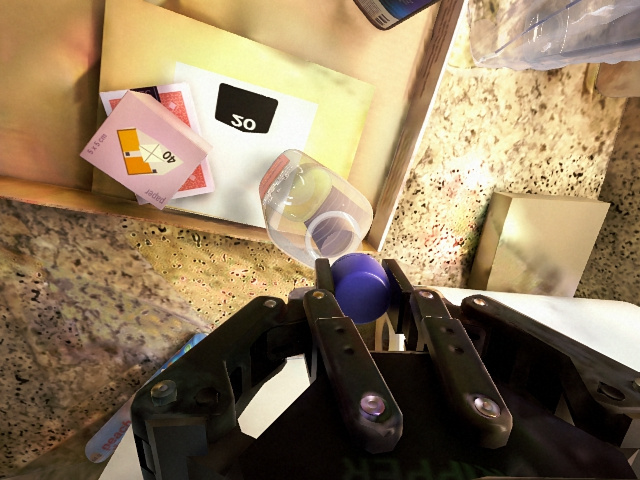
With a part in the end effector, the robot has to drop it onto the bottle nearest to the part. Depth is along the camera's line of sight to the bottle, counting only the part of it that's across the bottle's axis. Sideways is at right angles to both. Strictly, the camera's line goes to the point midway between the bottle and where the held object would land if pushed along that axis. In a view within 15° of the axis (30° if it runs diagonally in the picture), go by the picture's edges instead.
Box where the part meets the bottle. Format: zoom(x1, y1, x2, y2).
zoom(280, 200, 410, 330)
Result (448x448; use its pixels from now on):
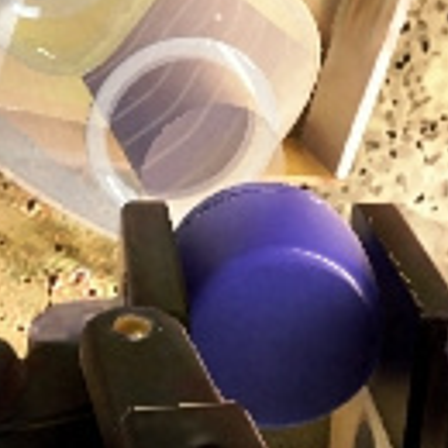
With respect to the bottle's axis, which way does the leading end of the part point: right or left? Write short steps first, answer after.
Leading end at (258, 266)
20 mm back along its center line: (279, 338)
If it were straight, that would be at (305, 334)
The difference has a component of 23.4 px left
At about 7.44 px/mm, that's 23.4 / 7.44 = 3.1 mm
Its rear end leans asin(3.1 / 20) = 9° that way, so its leading end points right
So: right
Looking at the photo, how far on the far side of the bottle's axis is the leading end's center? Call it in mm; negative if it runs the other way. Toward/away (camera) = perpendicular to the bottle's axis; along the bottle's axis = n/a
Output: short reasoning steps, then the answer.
Leading end at (258, 266), bottle at (214, 175)
Gap along the axis ≈ 8.4 mm
Pushed straight on, it lands at (241, 241)
Its miss has a component of 69.8 px farther from the camera
Scale that way ≈ 5.59 px/mm
Offset = 69.8 / 5.59 = 12.5 mm
So: 12.5
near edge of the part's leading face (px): (207, 193)
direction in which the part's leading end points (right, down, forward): [-0.04, -0.38, 0.93]
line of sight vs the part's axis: 30 degrees
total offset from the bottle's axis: 12.7 mm
